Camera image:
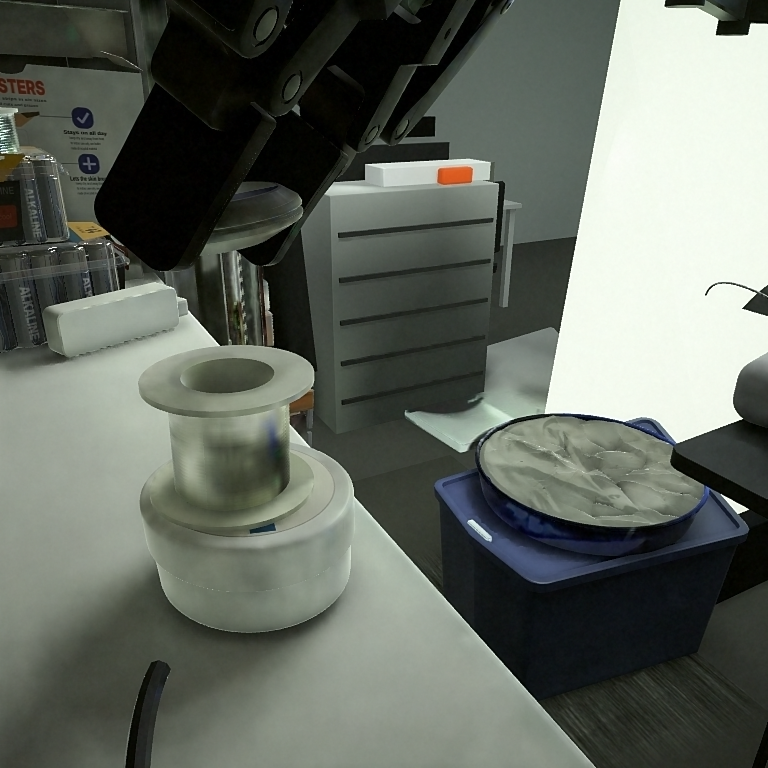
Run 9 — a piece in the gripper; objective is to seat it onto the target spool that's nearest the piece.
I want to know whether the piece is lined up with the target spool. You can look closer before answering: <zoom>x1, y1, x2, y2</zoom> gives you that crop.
<zoom>40, 160, 400, 520</zoom>
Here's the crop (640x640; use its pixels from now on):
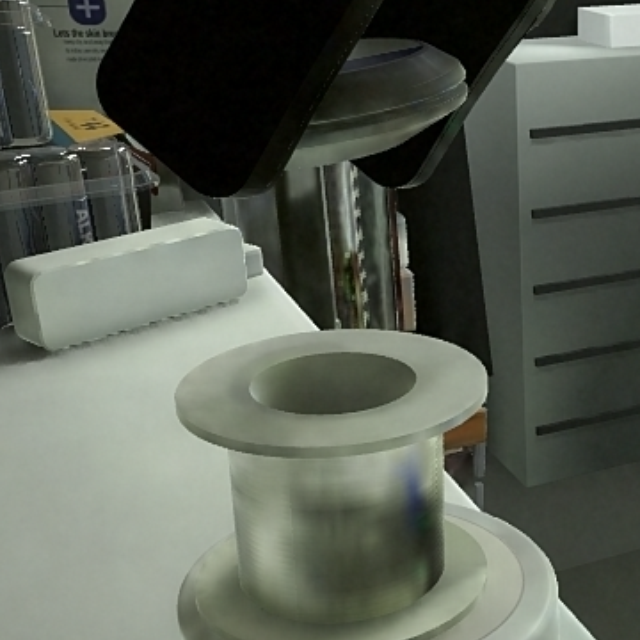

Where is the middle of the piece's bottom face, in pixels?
(309, 146)

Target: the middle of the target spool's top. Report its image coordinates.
(333, 380)

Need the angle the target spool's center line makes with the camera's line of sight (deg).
67.5°

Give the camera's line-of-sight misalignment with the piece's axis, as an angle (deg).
79.2°

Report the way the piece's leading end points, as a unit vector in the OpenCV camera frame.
[0.09, 0.91, 0.41]

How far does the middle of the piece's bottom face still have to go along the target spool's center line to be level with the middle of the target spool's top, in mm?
33.8 mm

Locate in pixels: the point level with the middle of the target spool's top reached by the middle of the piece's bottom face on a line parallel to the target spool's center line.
(331, 381)

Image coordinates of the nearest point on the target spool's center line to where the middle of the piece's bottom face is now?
(311, 146)

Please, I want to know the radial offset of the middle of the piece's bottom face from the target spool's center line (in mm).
0.2 mm
